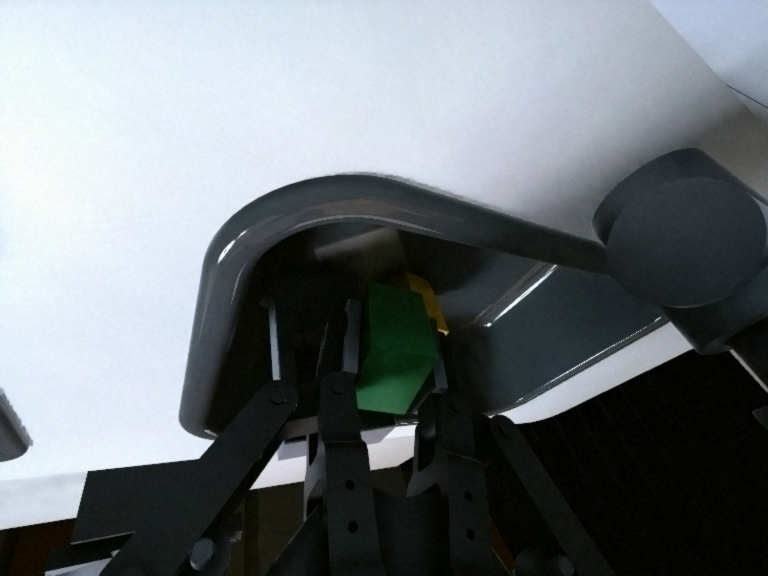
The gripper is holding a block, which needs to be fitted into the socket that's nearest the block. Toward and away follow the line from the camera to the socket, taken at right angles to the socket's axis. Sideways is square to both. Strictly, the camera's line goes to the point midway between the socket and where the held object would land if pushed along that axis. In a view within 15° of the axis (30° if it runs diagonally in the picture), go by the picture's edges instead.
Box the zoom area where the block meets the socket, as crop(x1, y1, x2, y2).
crop(250, 230, 540, 520)
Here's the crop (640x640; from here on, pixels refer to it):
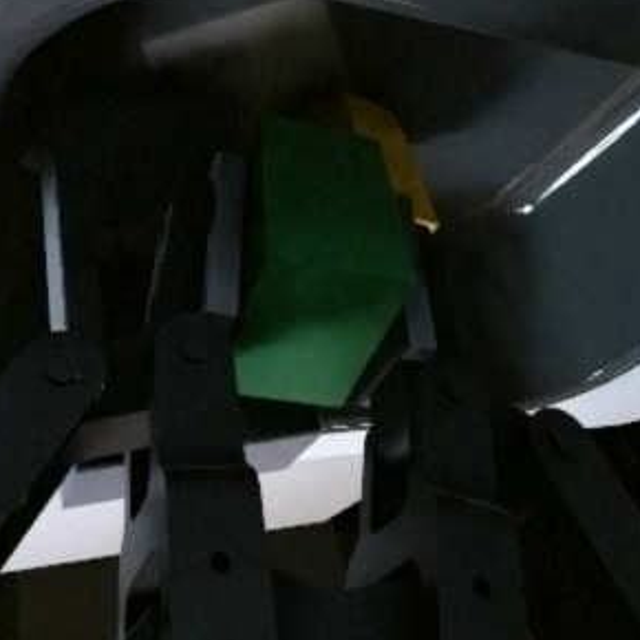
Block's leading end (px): (270, 317)
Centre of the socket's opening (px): (172, 309)
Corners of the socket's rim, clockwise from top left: (93, 228), (219, 223), (256, 396), (113, 416)
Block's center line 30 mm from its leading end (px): (319, 216)
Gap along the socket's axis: 8.1 mm
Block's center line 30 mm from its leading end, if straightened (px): (320, 242)
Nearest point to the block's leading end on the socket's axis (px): (180, 291)
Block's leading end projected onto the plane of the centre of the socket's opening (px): (259, 334)
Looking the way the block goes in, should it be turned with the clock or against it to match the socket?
Against it
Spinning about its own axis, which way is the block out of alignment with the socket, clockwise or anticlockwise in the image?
It's out clockwise.
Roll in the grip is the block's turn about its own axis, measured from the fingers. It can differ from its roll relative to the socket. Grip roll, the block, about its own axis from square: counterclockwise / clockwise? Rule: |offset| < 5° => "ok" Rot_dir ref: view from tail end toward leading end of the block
ok
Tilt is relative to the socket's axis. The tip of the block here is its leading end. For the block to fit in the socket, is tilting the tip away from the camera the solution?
Yes
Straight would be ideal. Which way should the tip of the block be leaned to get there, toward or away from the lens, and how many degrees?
Away from the lens, 11°
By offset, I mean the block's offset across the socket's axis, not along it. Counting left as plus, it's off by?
-18.9 mm
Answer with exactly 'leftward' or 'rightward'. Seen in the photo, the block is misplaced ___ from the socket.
rightward
